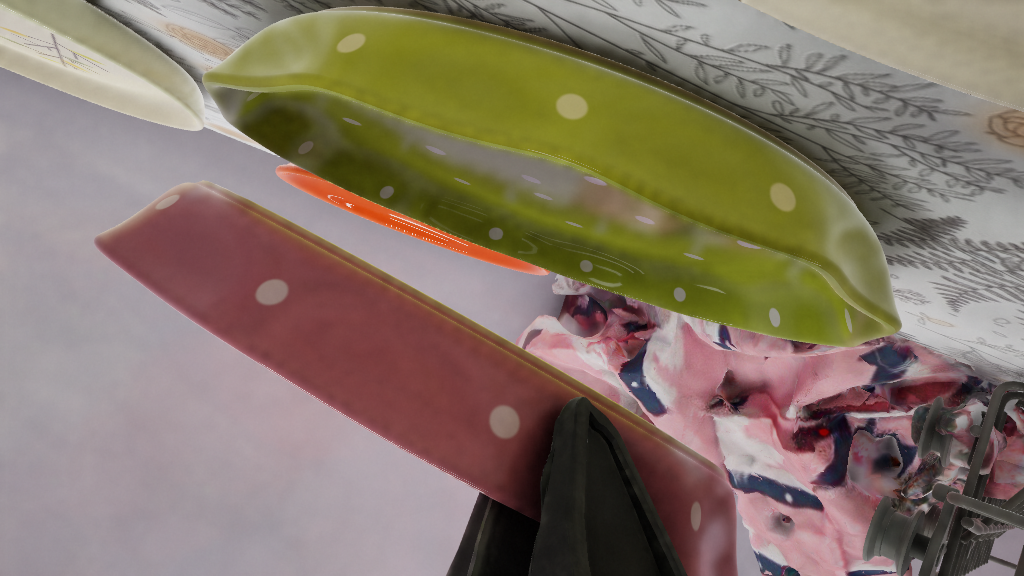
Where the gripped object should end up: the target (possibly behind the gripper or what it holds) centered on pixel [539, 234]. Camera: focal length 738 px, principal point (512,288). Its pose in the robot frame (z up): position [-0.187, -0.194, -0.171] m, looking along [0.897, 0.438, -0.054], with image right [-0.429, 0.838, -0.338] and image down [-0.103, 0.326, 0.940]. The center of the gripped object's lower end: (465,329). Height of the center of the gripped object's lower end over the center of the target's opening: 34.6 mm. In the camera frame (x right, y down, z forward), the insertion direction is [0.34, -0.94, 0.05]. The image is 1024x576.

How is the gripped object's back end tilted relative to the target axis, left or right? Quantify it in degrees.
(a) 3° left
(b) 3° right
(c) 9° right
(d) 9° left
d

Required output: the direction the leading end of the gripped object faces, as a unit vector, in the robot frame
[-0.02, 0.17, -0.99]

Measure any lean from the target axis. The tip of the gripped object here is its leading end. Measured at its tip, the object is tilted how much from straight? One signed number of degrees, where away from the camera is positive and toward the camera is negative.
+3°

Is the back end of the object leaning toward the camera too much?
Yes

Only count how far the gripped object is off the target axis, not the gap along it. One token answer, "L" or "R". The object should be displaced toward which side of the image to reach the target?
R

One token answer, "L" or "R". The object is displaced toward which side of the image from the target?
L

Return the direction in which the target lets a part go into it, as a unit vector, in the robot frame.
[0.00, 0.00, -1.00]

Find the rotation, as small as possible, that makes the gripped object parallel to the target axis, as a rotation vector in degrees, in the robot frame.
[-10, -1, 0]

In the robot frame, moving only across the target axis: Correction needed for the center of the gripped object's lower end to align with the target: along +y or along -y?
+y

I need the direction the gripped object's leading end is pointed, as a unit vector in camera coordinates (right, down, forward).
[0.48, -0.87, 0.11]

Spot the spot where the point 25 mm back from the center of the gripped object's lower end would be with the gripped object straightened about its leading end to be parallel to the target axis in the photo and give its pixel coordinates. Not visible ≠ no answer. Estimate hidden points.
(437,406)

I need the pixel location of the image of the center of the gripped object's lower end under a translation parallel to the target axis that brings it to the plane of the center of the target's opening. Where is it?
(504,223)
